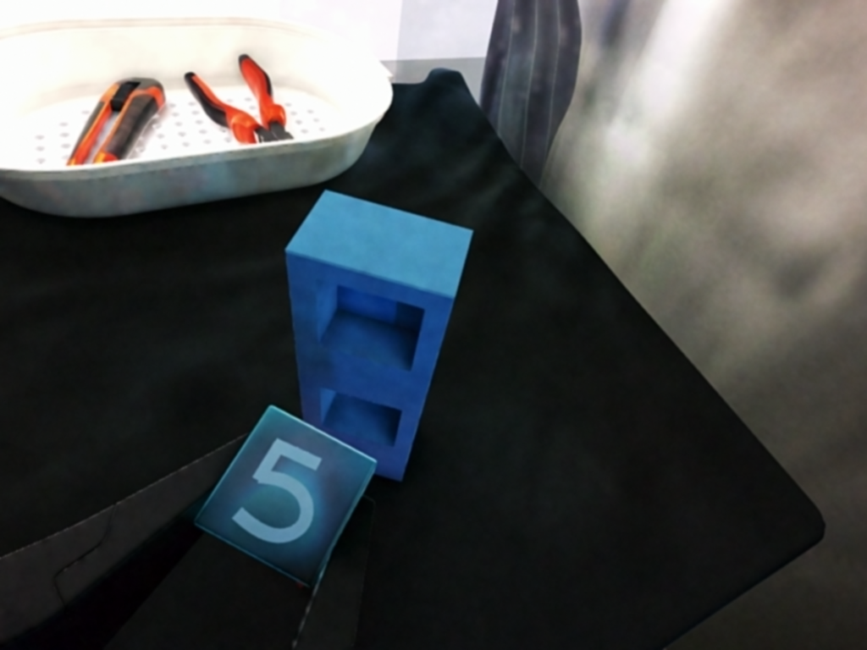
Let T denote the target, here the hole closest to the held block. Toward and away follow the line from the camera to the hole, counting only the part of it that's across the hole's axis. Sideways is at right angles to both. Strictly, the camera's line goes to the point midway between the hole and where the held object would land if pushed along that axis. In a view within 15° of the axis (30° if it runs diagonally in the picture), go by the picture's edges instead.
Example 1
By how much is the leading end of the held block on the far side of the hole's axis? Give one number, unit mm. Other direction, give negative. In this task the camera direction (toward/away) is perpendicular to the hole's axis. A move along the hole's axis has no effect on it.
6.5
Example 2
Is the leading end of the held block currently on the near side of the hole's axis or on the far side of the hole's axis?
Far side
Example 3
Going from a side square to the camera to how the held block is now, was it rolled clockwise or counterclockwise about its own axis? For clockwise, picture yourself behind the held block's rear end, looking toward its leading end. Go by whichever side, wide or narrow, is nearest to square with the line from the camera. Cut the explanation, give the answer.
Counterclockwise
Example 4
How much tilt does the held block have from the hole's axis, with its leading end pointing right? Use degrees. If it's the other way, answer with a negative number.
8
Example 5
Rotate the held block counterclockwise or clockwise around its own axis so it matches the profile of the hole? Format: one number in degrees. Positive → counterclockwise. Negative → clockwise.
5
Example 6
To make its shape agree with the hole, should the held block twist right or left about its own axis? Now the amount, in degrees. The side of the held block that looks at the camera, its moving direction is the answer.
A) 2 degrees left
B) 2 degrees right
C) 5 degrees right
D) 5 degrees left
D
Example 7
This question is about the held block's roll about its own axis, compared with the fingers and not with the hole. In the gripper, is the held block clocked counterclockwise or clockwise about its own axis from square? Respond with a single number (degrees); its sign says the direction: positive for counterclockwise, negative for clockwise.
-1
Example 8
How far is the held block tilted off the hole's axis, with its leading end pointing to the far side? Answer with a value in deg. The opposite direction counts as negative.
-18
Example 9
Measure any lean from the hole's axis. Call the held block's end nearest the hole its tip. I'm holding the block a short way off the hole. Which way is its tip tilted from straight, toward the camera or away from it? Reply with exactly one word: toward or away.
toward
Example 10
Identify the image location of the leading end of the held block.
(327, 441)
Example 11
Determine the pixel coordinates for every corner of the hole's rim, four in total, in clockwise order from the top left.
(315, 278), (424, 308), (410, 371), (318, 345)
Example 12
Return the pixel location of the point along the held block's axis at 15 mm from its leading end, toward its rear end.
(296, 493)
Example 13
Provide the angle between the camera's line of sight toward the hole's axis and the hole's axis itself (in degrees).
53
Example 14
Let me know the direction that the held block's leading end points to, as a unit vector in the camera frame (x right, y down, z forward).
[0.44, -0.81, 0.40]
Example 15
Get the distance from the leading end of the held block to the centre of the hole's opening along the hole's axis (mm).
35.5
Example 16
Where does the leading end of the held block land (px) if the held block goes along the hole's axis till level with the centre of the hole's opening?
(367, 342)
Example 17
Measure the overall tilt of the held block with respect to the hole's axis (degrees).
20
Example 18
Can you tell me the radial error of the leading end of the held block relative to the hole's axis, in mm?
6.8
